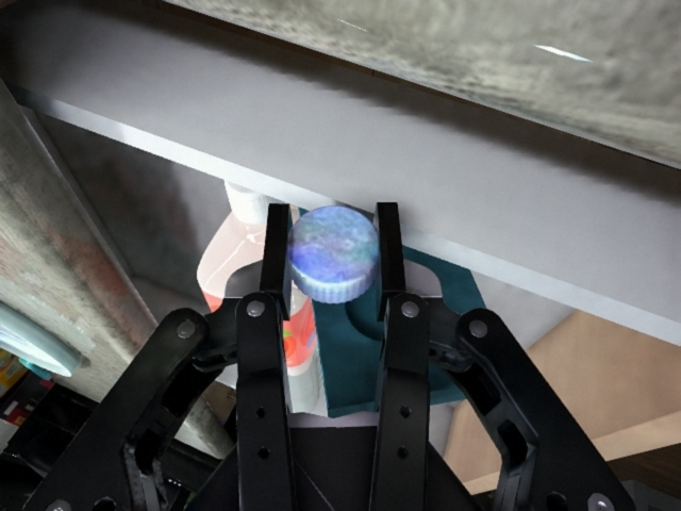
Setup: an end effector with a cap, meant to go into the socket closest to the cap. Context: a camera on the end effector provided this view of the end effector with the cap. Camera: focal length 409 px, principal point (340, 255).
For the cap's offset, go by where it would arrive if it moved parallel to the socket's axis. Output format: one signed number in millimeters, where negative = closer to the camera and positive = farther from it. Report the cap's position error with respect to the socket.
1.6

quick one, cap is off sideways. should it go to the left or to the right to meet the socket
to the right

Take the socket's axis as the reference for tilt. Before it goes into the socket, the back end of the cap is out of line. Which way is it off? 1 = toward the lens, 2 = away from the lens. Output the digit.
1

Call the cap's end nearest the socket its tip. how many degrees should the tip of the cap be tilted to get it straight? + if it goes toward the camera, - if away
+7°
